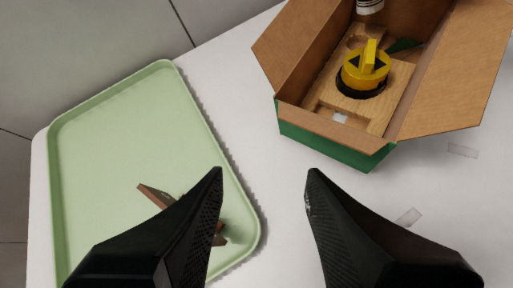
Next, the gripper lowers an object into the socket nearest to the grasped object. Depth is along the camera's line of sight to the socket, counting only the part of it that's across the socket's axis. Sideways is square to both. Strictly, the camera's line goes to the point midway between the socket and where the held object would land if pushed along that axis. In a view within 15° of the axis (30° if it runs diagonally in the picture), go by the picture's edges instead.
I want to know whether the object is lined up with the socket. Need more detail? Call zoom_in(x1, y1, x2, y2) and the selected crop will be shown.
zoom_in(300, 0, 400, 100)
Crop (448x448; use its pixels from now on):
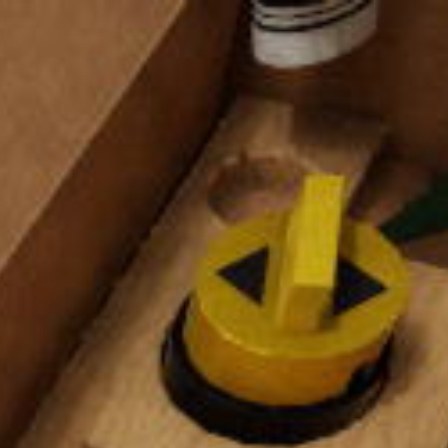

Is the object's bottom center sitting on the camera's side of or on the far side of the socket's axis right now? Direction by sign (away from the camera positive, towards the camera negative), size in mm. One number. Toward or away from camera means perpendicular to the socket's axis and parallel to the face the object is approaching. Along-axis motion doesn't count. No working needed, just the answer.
18.9

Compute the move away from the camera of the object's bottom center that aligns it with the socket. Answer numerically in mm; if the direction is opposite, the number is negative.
-18.9

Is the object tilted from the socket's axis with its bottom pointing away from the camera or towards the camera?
Towards

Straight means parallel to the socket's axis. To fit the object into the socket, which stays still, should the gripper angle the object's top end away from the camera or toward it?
Angle the top end 8 degrees toward the camera.

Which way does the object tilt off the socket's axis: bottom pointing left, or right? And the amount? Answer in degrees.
14 degrees right

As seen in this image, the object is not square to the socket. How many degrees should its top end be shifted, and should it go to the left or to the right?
14 degrees, to the right
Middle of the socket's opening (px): (264, 190)
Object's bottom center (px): (313, 37)
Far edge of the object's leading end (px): (323, 9)
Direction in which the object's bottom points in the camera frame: [0.35, 0.57, 0.74]
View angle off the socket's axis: 50 degrees
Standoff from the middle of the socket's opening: 41.3 mm
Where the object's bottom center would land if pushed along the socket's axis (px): (278, 152)
